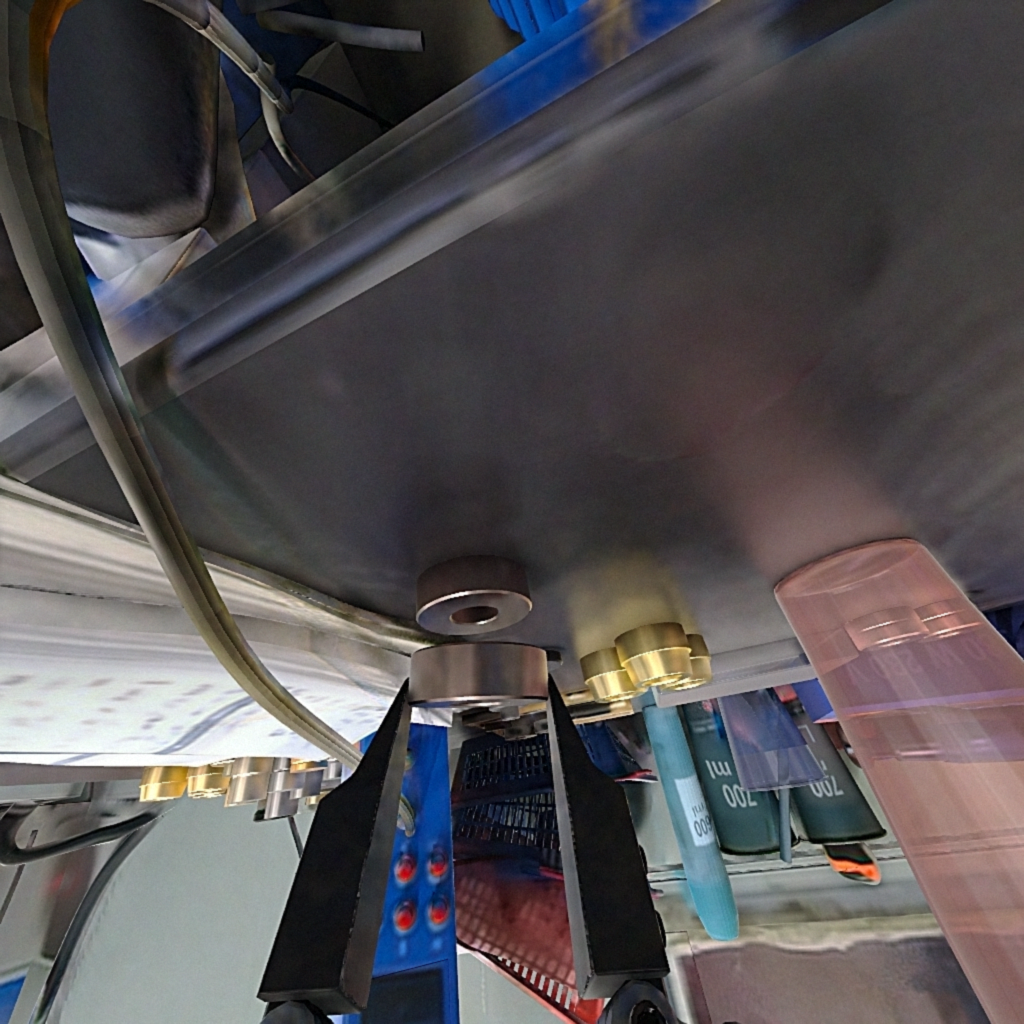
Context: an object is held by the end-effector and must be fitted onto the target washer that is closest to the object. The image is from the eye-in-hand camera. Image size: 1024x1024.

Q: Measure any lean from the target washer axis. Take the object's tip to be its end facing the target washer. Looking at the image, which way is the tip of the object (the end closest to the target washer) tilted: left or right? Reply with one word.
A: right
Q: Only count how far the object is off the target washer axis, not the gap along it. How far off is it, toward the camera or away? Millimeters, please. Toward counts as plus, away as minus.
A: +11.0 mm
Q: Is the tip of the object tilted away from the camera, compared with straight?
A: No
